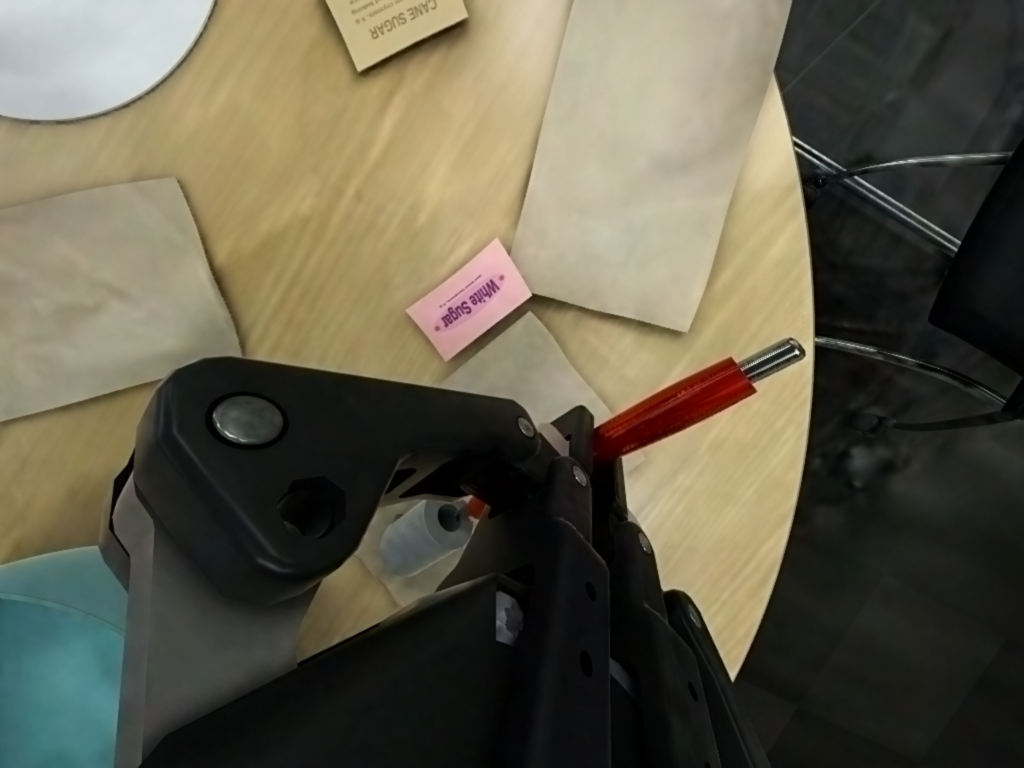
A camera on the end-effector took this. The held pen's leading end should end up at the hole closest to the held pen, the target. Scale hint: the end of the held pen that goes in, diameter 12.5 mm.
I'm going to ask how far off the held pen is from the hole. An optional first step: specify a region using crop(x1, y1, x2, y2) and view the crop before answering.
crop(400, 480, 500, 580)
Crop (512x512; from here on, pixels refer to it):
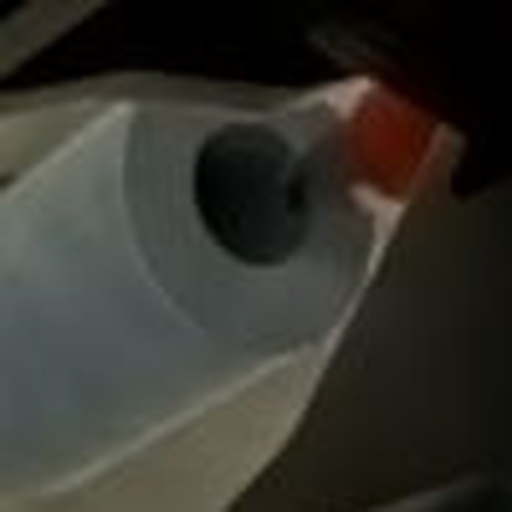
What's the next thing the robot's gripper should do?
Swing the held pen's rear end 4° up in the image and 3° away from the camera, pivoting on its leading end. Shift the held pen 2.1 mm up in the image. Then guide it straight in.
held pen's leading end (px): (293, 194)
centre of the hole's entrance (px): (254, 191)
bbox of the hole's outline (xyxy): [193, 120, 313, 266]
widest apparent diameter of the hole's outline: 150 px
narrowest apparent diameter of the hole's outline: 115 px
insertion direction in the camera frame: [-0.67, 0.58, 0.46]
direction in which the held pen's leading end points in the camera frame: [-0.68, 0.51, 0.52]
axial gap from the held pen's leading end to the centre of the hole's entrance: 4.1 mm
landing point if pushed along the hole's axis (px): (266, 212)
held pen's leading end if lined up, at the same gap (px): (281, 174)
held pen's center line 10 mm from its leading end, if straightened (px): (360, 149)
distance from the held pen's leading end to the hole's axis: 2.1 mm
